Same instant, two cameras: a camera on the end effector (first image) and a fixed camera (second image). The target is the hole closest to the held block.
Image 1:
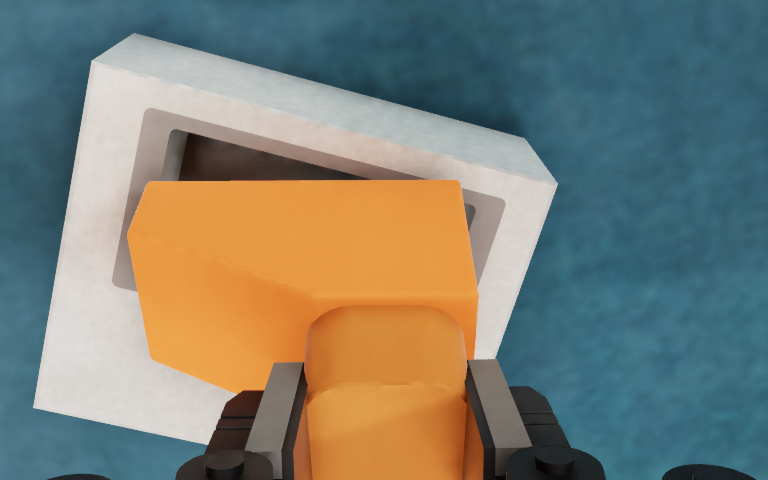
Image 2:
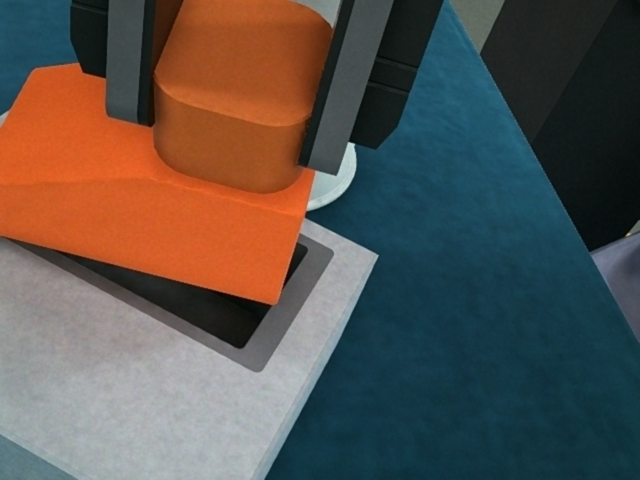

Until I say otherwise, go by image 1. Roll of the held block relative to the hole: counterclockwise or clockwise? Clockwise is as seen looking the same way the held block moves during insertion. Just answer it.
counterclockwise
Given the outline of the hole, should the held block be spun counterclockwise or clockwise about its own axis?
clockwise
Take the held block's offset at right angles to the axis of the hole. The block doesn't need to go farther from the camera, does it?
Yes, it does.
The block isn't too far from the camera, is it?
No, it isn't.
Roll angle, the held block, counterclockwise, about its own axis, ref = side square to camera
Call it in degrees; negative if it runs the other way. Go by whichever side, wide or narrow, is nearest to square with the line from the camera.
7
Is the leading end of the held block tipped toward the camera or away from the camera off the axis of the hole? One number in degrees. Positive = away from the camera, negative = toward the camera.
-14
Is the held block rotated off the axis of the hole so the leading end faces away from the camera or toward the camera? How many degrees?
14° toward
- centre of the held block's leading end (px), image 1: (307, 245)
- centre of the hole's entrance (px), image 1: (307, 243)
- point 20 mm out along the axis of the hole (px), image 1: (303, 279)
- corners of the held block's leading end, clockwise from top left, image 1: (145, 180), (461, 178), (453, 303), (166, 305)
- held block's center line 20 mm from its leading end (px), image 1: (301, 303)
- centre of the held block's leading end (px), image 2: (157, 210)
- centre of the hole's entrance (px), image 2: (152, 229)
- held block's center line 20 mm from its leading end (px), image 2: (155, 159)
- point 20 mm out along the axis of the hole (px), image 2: (159, 166)
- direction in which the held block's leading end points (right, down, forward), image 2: [-0.18, 0.49, 0.86]
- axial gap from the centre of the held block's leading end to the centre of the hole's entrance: 5.2 mm
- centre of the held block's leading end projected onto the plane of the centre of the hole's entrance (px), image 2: (155, 225)
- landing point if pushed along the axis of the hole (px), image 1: (308, 236)
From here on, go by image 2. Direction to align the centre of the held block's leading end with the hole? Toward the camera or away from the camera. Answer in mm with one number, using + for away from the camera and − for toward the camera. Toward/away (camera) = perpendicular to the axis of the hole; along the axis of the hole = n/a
-1.5
